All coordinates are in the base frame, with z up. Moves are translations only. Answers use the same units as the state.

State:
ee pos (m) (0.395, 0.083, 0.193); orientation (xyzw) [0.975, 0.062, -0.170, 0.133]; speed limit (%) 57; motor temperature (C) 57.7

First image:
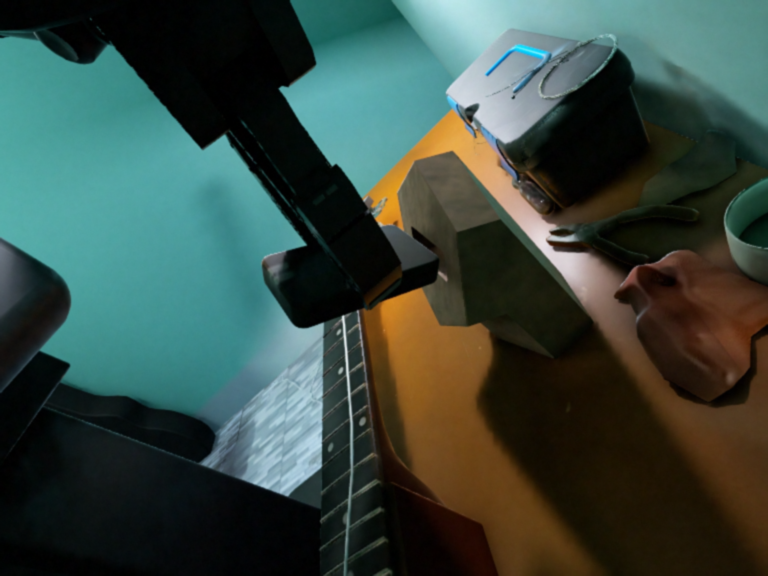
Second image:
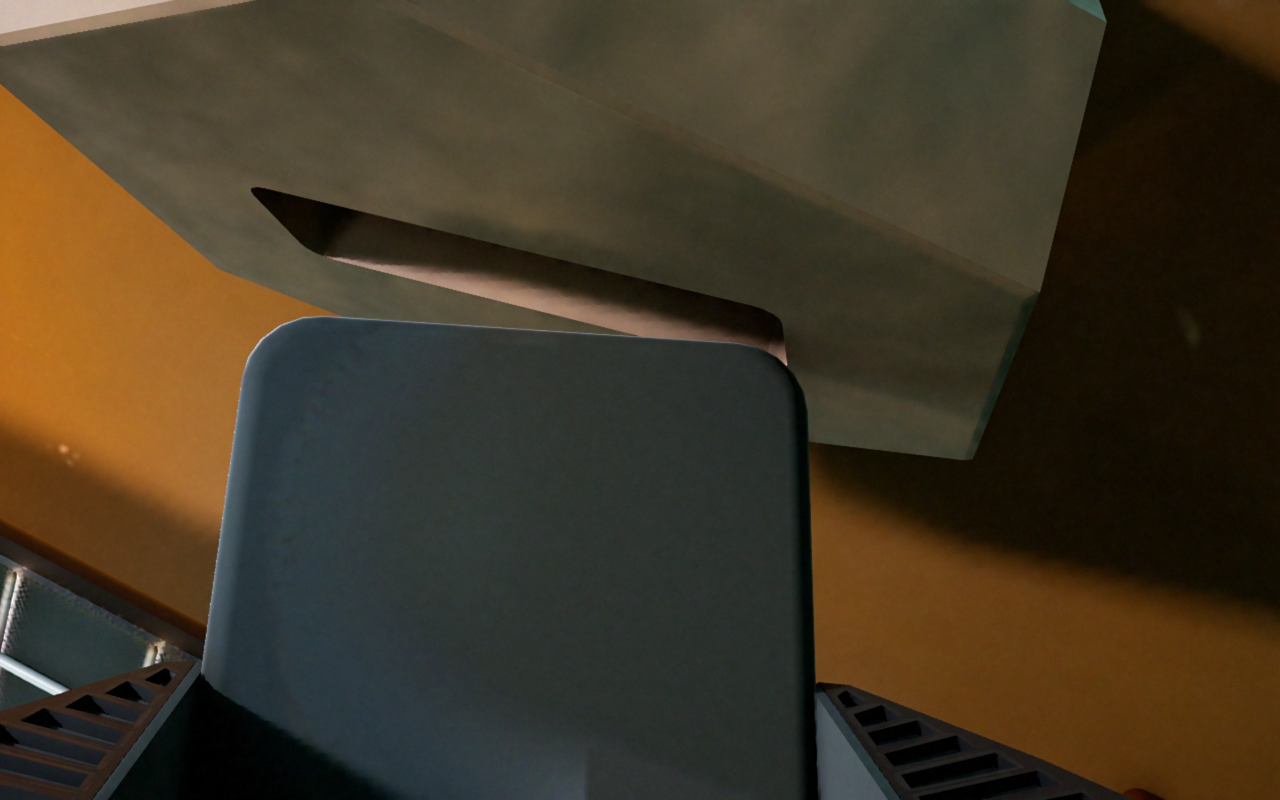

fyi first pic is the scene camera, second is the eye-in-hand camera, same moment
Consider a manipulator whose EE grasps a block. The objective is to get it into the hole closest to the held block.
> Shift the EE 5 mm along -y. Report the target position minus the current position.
(0.000, -0.005, 0.000)
